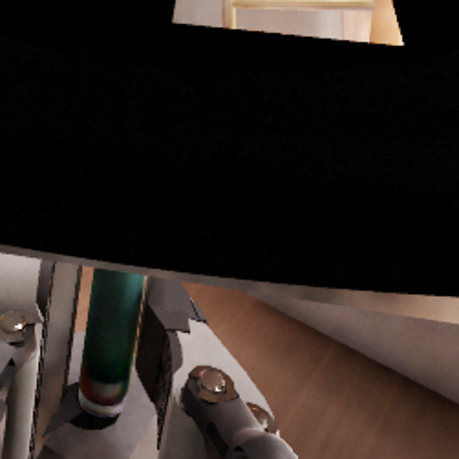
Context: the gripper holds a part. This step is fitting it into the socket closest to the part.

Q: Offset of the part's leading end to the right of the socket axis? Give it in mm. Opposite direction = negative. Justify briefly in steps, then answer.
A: Leading end at (101, 399), socket at (89, 404)
Gap along the axis ≈ 0.7 mm
Pushed straight in, it lands at (101, 401)
Its miss has a component of 11.3 px to the right
Scale that way ≈ 3.28 px/mm
Offset = 11.3 / 3.28 = 3.4 mm
Answer: 3.4

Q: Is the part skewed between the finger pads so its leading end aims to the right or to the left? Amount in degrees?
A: 0°

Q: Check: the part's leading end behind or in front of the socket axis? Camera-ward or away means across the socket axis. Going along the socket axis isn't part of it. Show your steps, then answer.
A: Leading end at (101, 399), socket at (89, 404)
Gap along the axis ≈ 0.7 mm
Pushed straight in, it lands at (101, 401)
Its miss has a component of 4.9 px away from the viewer
Scale that way ≈ 2.44 px/mm
Offset = 4.9 / 2.44 = 2.0 mm
Answer: Behind

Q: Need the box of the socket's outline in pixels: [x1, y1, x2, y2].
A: [57, 381, 121, 430]

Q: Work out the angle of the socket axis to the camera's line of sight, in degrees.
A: 51°

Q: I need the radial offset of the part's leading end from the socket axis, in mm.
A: 4.0 mm
